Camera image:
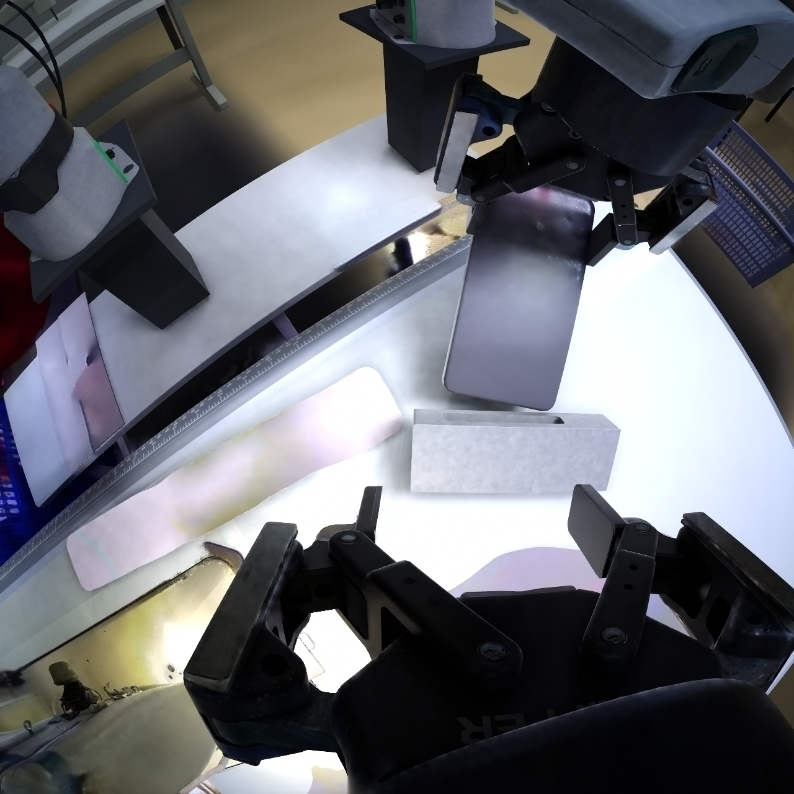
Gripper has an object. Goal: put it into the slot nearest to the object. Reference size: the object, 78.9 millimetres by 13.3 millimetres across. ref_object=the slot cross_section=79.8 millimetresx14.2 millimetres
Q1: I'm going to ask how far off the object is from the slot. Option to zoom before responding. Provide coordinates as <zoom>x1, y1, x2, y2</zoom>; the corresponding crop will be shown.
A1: <zoom>270, 130, 700, 560</zoom>
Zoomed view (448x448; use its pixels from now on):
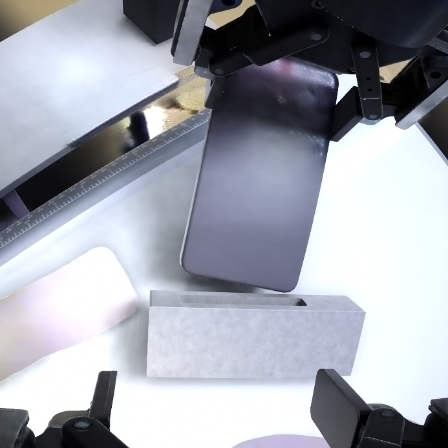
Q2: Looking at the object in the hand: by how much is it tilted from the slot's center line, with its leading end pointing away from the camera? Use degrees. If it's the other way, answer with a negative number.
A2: -7
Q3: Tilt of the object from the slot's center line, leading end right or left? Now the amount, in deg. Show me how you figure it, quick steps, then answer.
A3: Leading end at [237, 282]
50 mm back along its center line: [255, 205]
If it were straight, that would be at [243, 204]
The difference has a component of 11.2 px right
At about 1.6 px/mm, that's 11.2 / 1.6 = 7.0 mm
Its back end leans asin(7.0 / 50) = 8° that way, so its leading end points left
Answer: left, 8 degrees
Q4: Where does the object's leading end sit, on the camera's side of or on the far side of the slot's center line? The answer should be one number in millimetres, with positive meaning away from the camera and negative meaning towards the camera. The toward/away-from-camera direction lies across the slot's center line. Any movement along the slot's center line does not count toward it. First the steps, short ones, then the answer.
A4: Leading end at [237, 282], slot at [245, 300]
Gap along the axis ≈ 6.8 mm
Pushed straight in, it lands at [236, 292]
Its miss has a component of 7.2 px away from the camera
Scale that way ≈ 0.53 px/mm
Offset = 7.2 / 0.53 = 13.6 mm
Answer: +13.6
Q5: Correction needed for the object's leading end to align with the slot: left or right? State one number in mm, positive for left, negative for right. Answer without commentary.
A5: -6.4
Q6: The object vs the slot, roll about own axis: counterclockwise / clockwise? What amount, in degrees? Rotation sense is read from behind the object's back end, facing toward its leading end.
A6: counterclockwise, 1 degree
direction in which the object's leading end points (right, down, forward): [-0.19, 0.96, 0.22]
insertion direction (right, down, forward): [-0.02, 0.95, 0.31]
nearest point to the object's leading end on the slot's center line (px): [246, 289]
